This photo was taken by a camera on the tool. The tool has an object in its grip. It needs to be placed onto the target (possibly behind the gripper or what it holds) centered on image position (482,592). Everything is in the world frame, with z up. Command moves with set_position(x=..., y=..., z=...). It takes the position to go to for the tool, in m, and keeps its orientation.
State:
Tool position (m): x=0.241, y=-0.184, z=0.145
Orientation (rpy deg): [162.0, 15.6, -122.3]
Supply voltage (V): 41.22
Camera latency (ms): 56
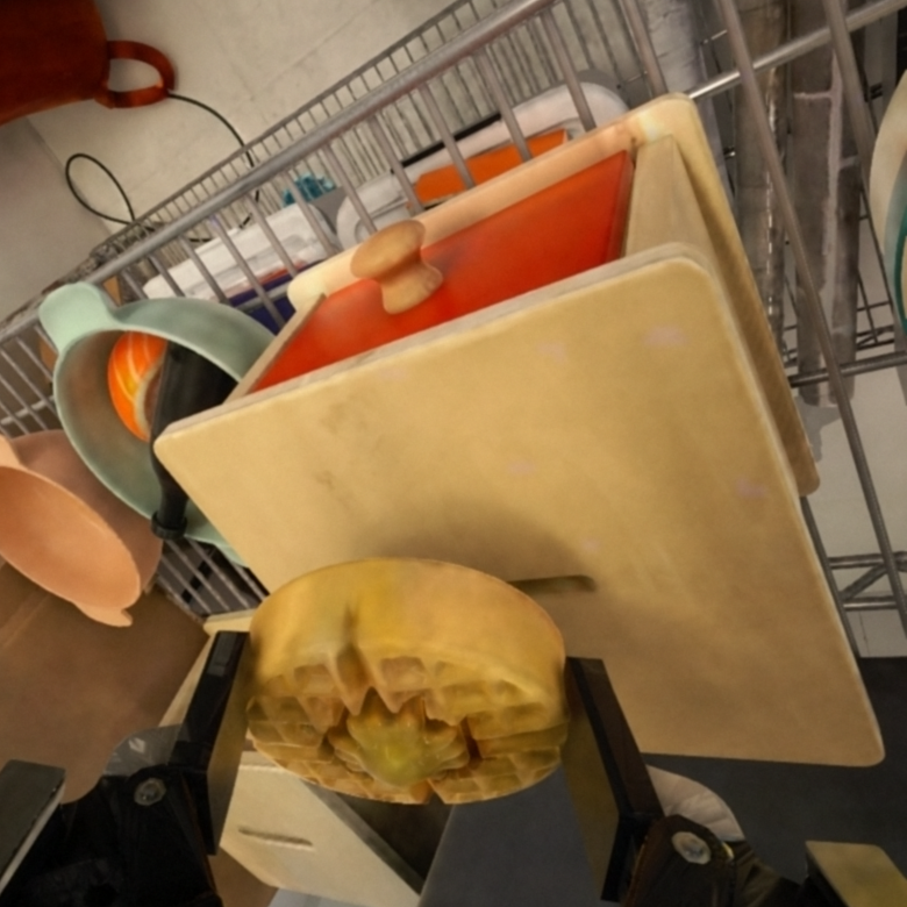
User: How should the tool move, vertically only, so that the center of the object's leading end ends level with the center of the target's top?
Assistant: set_position(x=0.241, y=-0.184, z=0.116)
